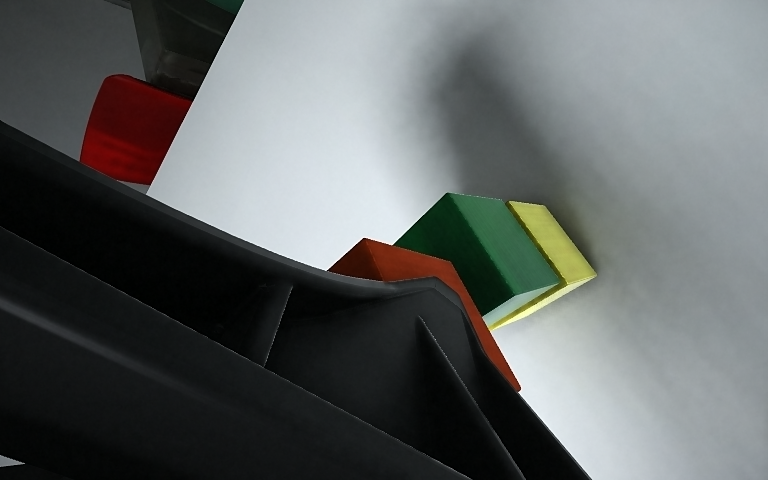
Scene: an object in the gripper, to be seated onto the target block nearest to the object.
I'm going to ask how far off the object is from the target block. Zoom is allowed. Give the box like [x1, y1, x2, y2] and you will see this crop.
[240, 40, 680, 480]
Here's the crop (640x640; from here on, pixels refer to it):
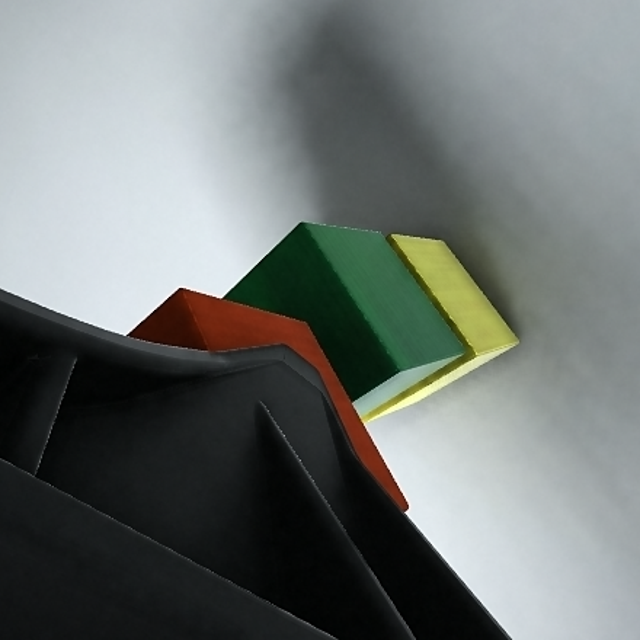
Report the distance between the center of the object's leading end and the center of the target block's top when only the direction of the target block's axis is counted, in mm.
17.9 mm
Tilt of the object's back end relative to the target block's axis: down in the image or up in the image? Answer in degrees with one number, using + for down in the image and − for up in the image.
-10
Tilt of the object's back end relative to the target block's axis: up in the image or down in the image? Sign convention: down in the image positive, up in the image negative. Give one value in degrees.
-10
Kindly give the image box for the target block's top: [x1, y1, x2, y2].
[200, 218, 401, 455]
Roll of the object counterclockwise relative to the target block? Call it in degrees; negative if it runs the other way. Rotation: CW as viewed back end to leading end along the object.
1
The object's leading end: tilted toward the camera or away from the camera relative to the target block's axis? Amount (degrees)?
Away, 7°
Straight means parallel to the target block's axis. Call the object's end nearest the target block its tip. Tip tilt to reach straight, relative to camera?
7° toward the camera.
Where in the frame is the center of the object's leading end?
(277, 453)
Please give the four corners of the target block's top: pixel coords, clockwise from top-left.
(200, 316), (300, 218), (401, 371), (271, 455)
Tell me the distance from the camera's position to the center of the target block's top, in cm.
16.3 cm
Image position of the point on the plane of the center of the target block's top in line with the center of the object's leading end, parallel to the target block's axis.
(315, 439)
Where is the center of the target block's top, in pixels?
(285, 340)
